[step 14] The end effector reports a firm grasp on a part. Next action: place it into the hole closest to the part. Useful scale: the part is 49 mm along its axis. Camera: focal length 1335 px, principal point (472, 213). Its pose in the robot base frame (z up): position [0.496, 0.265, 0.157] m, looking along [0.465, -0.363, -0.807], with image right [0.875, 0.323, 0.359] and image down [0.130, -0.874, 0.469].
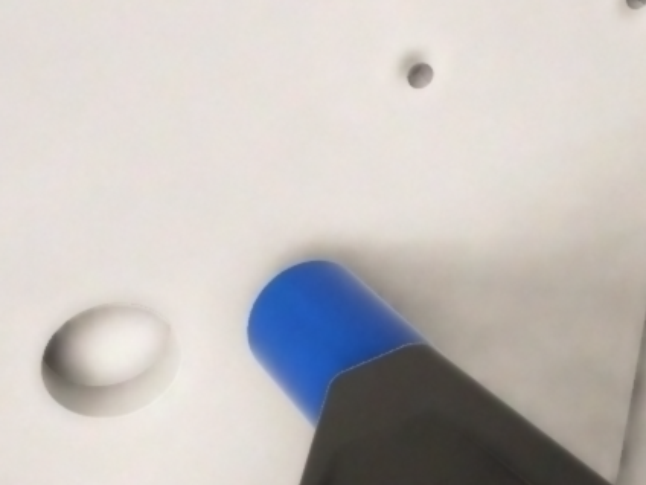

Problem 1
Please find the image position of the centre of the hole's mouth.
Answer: (113, 362)

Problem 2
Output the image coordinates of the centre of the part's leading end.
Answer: (307, 319)

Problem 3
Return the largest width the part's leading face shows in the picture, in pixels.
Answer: 130

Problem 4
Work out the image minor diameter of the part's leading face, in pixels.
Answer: 107

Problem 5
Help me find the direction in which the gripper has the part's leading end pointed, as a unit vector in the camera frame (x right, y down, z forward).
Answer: [-0.49, -0.33, 0.81]

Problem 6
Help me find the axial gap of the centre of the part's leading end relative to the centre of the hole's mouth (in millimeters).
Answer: 9.6

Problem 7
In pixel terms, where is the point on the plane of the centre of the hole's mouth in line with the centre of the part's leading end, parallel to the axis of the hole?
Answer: (287, 279)

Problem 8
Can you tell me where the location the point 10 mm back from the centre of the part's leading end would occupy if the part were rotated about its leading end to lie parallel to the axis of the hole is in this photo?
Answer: (329, 365)

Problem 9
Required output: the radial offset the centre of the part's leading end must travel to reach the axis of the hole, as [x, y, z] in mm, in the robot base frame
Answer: [-19.1, -14.5, 0.0]

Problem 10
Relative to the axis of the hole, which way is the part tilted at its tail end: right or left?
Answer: right

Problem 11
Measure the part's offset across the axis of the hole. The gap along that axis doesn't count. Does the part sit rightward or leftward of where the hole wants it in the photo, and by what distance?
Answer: Rightward, 23.9 mm

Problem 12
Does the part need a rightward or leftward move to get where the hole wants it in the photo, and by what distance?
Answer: Leftward, 23.9 mm

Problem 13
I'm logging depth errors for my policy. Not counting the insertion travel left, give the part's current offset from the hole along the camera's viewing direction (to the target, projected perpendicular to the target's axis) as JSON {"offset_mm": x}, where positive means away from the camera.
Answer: {"offset_mm": -2.7}

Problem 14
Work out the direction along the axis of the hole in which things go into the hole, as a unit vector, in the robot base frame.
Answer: [0.00, 0.00, -1.00]

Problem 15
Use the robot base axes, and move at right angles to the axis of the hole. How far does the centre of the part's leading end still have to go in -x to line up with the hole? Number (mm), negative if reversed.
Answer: 19.1

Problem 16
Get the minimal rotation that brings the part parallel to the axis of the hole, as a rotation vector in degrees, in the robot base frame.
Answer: [9, -5, 0]

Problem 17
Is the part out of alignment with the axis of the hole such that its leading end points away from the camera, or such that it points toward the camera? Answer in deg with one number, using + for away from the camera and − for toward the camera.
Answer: 5

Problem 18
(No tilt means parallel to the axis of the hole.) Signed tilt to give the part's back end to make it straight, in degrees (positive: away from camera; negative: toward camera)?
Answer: +5°
